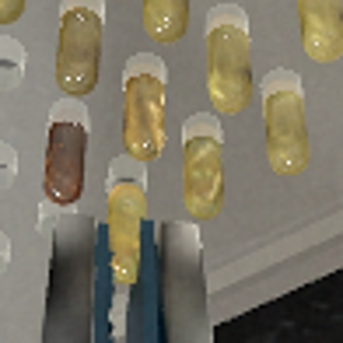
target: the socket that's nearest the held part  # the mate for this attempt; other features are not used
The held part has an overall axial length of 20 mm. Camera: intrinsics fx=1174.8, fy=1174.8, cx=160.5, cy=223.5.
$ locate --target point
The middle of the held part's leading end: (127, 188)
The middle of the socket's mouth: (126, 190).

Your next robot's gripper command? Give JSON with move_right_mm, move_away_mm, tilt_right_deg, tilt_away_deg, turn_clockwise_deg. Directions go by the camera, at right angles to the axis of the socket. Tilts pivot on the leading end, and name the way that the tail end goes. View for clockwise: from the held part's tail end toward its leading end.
{"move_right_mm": 0.0, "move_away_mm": 5.1, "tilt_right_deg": 0, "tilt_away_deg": 0, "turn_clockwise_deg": 0}
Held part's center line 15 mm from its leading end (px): (125, 257)
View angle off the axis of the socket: 45 deg
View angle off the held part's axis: 44 deg
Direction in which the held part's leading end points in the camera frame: [0.00, -0.72, 0.70]
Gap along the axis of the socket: 4.7 mm
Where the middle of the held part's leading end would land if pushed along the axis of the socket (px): (127, 168)
